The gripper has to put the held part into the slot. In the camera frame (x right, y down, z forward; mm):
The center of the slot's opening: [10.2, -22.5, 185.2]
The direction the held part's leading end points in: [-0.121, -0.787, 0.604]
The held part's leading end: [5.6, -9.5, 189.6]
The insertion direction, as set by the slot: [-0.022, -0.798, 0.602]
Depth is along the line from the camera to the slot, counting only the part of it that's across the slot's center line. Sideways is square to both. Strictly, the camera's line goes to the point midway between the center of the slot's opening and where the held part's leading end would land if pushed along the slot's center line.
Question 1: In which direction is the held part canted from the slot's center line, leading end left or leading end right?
left

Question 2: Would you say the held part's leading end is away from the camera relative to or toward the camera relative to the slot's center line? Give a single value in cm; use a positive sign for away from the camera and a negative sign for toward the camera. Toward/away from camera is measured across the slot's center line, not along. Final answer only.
1.09

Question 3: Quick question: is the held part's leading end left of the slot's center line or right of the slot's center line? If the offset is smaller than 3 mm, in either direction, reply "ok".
left
